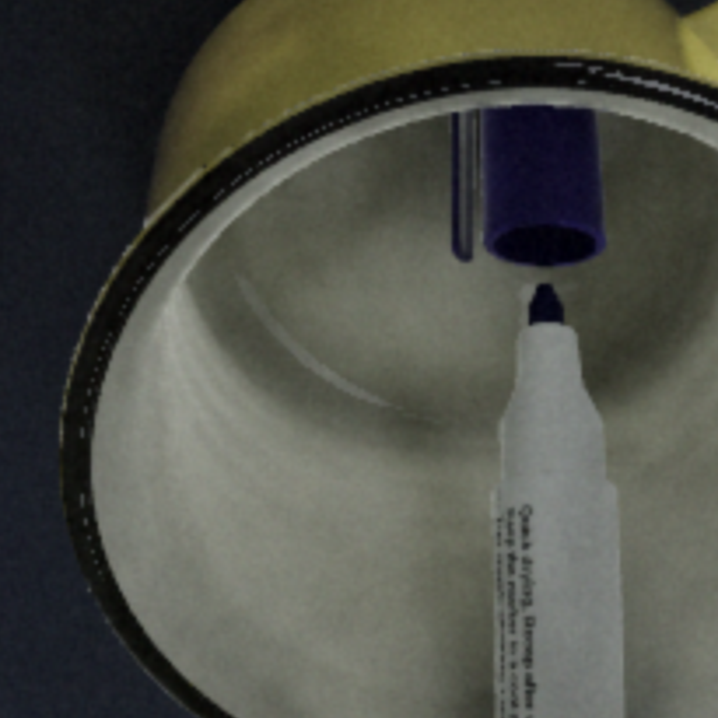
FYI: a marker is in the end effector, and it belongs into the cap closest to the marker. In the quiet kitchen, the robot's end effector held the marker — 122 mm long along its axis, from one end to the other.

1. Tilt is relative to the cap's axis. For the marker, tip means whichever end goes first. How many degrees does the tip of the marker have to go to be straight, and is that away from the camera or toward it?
6°, toward the camera
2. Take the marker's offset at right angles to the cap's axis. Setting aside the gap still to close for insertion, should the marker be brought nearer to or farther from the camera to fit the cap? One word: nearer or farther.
farther
